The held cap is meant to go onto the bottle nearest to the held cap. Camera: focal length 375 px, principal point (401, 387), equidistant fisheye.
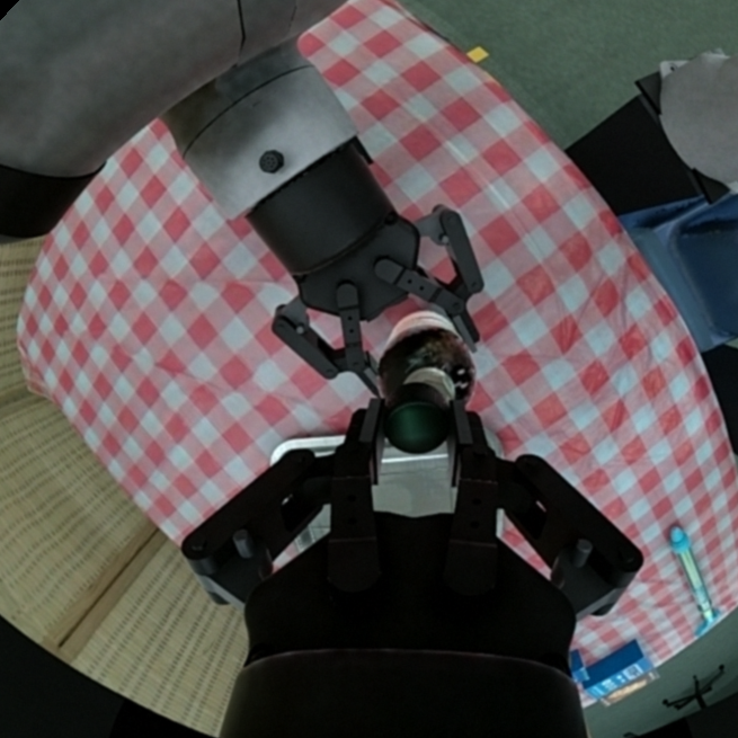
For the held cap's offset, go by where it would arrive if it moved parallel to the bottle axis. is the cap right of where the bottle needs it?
no

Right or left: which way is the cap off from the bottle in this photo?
It's off to the left.

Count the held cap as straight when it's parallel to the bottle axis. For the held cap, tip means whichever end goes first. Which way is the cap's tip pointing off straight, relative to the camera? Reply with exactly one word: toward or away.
toward

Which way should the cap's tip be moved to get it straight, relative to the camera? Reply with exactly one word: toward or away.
away
